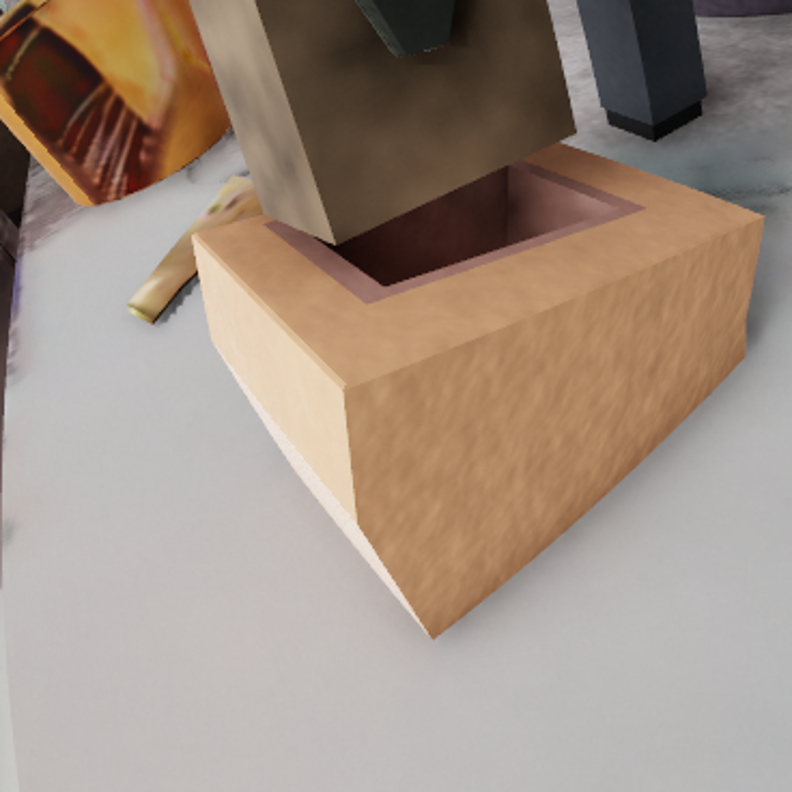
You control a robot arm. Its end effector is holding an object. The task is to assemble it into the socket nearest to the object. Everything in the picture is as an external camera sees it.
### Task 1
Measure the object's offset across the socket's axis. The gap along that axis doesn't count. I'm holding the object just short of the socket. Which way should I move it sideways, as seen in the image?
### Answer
Right.

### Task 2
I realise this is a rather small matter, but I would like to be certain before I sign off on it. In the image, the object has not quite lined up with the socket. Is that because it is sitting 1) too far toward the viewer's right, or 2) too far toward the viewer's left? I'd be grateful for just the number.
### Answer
2

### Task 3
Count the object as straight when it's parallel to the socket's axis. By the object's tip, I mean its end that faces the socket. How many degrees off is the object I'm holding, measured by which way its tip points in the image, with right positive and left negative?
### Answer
12.9°

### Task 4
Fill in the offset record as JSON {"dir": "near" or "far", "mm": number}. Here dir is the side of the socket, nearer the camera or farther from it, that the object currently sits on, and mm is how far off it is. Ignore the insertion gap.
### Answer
{"dir": "far", "mm": 6}

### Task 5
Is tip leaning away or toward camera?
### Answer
toward

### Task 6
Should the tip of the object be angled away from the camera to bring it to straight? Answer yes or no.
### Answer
yes
